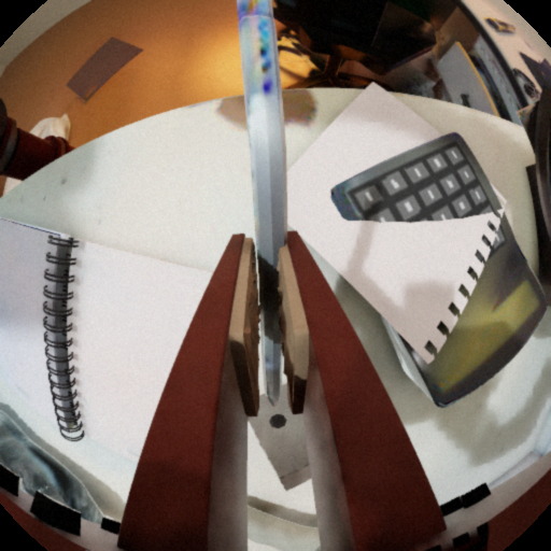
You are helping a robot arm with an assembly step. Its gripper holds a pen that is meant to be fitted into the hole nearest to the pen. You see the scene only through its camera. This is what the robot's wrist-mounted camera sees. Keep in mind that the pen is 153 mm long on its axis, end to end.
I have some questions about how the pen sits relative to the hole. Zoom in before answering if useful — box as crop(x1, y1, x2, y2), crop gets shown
crop(220, 330, 330, 440)
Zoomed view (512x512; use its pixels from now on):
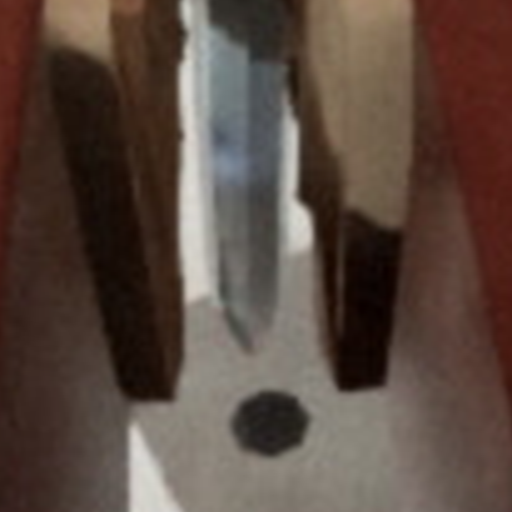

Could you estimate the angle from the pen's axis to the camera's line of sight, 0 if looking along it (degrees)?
26°

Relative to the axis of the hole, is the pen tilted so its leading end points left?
yes

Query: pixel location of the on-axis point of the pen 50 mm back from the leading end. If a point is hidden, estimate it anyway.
[232, 59]

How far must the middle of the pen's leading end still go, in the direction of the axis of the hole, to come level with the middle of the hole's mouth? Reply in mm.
11.4 mm

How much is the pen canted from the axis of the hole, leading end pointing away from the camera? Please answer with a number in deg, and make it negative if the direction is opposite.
+10

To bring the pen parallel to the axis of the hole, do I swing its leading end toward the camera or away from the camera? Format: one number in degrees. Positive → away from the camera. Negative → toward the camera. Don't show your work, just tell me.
-10

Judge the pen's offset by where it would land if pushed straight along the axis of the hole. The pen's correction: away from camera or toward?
Toward the camera.

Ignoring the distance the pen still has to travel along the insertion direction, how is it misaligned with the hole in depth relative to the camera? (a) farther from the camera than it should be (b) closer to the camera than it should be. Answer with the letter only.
a

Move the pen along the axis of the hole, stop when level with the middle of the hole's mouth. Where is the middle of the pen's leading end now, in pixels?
[267, 403]

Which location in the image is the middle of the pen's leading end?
[252, 350]

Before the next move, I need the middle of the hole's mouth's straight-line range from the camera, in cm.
13.7 cm

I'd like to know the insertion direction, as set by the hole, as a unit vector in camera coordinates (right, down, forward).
[0.14, 0.89, 0.43]

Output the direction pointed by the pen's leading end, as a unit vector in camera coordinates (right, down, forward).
[0.03, 0.83, 0.56]

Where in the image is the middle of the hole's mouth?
[270, 423]
